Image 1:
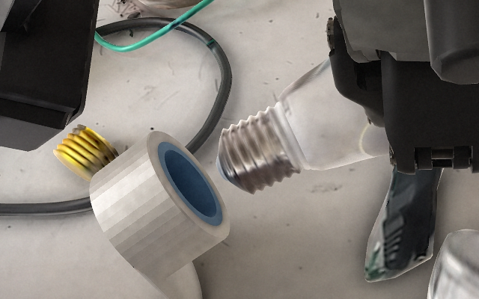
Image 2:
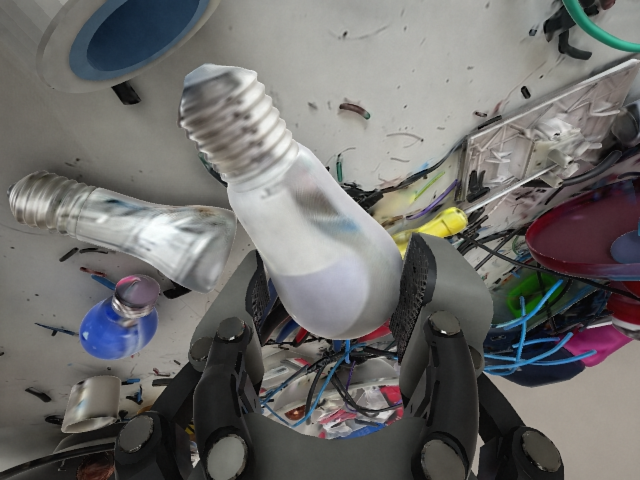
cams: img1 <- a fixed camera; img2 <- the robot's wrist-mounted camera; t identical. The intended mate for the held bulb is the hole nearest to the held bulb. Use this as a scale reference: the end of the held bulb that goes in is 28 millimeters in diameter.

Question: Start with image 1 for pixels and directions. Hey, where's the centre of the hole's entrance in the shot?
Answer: [191, 183]

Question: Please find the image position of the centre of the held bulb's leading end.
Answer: [219, 170]

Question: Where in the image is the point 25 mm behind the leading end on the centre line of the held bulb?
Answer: [279, 142]

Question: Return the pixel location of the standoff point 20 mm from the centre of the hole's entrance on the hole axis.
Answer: [233, 152]

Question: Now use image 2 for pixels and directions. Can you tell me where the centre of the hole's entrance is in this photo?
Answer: [147, 30]

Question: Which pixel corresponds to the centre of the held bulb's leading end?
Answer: [195, 69]

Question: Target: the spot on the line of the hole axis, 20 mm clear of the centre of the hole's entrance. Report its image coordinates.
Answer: [210, 112]

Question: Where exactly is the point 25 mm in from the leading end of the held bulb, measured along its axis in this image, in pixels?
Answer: [251, 149]

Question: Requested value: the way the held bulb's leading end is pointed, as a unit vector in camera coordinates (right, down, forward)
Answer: [-0.44, -0.64, -0.63]

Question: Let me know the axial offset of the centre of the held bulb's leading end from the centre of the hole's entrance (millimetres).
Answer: 9.7 mm

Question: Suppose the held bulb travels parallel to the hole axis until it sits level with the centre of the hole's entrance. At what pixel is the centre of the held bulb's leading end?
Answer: [166, 30]

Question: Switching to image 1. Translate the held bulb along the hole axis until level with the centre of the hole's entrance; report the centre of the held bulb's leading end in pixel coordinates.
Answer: [199, 184]

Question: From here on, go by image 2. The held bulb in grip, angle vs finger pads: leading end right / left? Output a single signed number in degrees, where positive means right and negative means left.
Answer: -24

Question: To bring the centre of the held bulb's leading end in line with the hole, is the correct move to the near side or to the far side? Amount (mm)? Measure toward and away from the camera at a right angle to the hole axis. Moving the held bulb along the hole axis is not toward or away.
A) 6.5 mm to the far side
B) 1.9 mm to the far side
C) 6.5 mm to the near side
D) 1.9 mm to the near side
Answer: C

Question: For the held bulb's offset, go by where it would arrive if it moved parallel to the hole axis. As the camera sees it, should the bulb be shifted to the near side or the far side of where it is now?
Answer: the near side

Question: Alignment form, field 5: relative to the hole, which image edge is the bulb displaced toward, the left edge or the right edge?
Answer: Right edge

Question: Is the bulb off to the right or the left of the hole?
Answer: It's off to the right.

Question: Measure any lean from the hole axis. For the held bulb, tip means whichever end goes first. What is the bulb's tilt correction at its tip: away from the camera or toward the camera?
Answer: The tip needs 12° away from the camera.

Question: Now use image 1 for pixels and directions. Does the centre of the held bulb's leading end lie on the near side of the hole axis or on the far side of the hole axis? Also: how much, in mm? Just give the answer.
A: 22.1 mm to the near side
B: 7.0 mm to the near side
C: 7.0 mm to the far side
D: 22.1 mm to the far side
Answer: C

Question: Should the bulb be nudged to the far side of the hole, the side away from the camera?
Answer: No
